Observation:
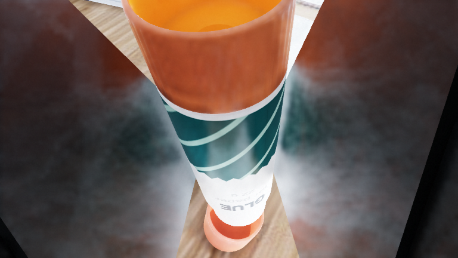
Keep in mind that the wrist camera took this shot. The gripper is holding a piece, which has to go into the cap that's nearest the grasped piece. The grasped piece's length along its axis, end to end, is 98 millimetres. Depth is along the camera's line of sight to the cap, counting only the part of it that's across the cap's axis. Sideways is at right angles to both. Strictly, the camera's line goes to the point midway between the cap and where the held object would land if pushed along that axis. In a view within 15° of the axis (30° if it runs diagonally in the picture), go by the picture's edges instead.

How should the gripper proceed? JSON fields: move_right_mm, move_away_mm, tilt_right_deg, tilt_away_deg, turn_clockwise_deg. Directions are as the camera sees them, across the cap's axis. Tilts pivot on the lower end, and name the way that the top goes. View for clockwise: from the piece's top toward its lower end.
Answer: {"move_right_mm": 1.6, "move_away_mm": -2.2, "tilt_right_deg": 11, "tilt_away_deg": 6, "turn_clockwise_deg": 0}
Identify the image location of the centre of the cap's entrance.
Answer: [235, 211]
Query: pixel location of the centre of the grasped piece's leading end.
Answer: [238, 198]
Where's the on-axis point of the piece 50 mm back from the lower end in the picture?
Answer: [230, 140]
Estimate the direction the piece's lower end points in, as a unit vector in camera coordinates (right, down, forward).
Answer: [0.08, 0.54, 0.84]
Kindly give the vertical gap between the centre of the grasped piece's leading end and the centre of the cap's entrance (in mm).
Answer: 10.0 mm
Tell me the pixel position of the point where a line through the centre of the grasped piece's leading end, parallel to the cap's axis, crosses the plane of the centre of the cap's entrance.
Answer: [235, 205]
